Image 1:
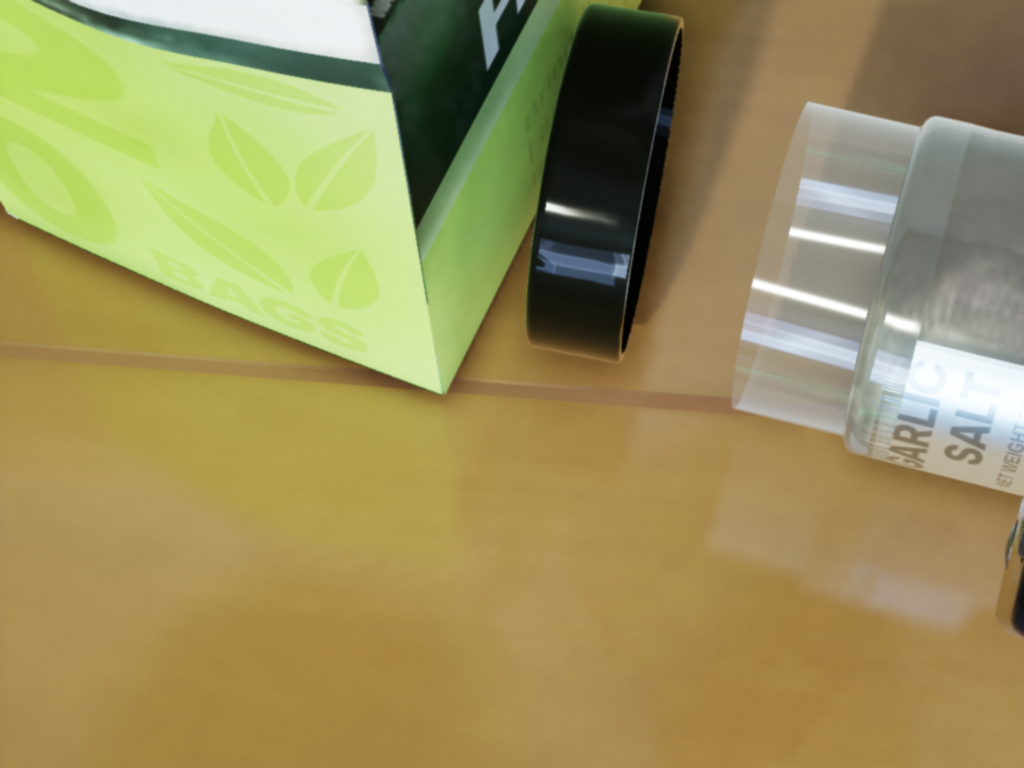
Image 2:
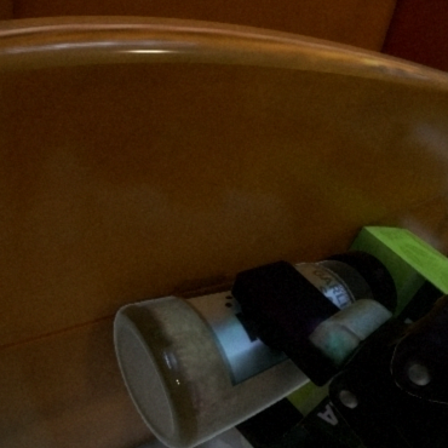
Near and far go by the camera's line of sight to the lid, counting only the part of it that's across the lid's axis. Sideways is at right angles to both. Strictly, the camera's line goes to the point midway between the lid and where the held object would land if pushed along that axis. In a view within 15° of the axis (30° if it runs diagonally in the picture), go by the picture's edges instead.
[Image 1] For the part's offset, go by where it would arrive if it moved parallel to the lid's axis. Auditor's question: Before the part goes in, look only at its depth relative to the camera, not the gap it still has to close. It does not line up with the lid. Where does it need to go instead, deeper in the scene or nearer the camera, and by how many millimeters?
Deeper in the scene, 7.3 mm
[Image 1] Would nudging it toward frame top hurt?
No
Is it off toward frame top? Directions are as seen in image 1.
No
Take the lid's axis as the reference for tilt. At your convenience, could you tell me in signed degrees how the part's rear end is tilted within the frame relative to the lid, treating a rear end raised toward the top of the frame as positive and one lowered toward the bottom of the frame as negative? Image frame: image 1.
-3°
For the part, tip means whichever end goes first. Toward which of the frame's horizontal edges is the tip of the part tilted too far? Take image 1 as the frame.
Toward the top edge
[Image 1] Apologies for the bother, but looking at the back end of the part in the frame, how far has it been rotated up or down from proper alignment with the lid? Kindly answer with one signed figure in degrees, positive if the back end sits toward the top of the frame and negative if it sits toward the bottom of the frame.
-3°
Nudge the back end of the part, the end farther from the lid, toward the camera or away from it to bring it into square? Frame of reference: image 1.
Away from it
